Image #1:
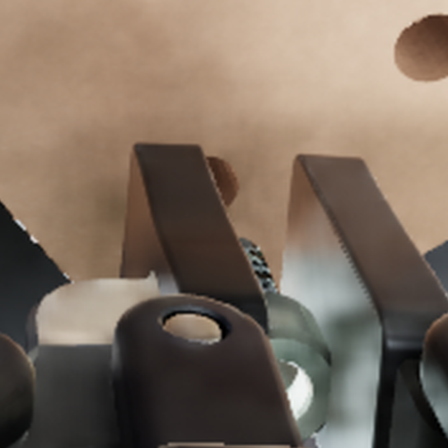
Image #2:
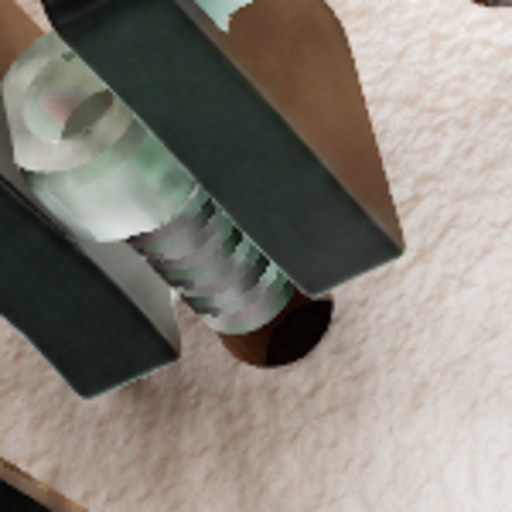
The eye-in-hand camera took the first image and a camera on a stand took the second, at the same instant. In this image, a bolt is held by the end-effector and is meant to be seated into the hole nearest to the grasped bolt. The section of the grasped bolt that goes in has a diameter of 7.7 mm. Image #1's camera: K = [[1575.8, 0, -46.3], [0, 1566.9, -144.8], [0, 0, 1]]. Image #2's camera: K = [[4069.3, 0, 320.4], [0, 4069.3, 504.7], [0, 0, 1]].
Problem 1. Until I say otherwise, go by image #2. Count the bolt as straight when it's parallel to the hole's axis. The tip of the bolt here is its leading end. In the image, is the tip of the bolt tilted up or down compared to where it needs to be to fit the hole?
down
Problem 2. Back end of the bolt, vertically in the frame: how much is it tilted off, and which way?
11°, up
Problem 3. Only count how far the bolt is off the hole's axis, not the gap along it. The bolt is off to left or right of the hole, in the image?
Right
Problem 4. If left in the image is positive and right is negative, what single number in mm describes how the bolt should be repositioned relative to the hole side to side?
+1.7 mm
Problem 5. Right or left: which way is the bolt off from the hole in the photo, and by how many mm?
Right, 1.7 mm
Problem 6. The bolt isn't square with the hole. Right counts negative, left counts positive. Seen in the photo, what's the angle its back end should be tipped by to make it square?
-8°
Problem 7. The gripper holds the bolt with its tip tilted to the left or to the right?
The tip is tilted to the right.
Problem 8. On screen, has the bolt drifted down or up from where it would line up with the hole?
Down
